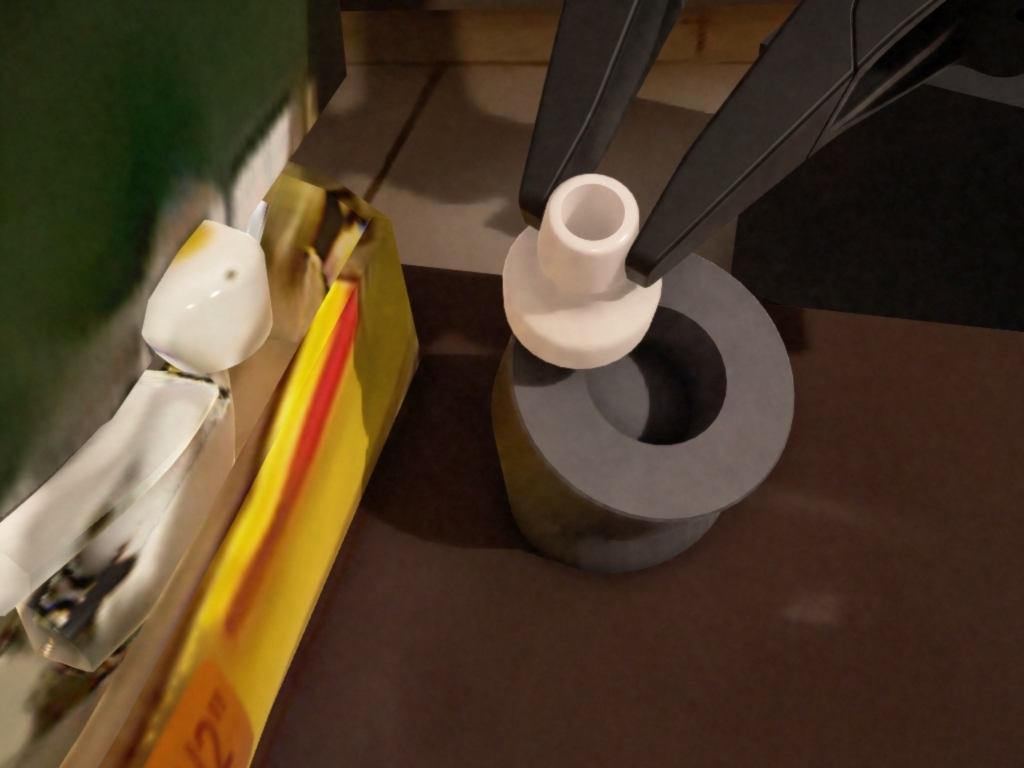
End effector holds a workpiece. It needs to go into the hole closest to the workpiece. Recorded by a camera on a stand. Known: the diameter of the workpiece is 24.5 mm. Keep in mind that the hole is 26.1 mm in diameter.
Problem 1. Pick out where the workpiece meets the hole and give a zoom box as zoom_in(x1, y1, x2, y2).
zoom_in(320, 70, 870, 620)
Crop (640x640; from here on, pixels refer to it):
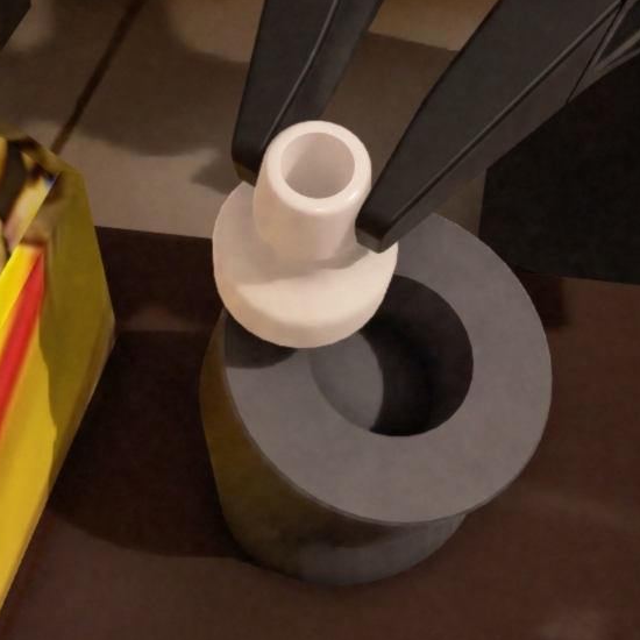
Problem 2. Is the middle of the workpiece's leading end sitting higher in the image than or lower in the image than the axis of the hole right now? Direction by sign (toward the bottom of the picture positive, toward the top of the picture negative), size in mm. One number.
-8.4
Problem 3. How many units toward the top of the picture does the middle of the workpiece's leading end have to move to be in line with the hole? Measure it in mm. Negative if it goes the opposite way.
-8.4
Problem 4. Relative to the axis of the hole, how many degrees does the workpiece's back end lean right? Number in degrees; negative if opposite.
-10
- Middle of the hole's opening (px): x=391, y=352
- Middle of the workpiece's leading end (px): x=301, y=267
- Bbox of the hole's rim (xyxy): [307, 273, 472, 436]
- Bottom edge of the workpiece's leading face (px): x=303, y=349
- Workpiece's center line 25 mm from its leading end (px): x=315, y=179
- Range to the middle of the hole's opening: 14.1 cm
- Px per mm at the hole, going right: 6.4
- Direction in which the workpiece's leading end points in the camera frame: [0.02, 0.30, 0.95]
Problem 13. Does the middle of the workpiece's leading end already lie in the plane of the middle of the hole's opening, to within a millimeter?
No
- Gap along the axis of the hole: 10.2 mm
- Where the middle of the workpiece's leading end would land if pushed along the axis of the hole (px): x=285, y=294
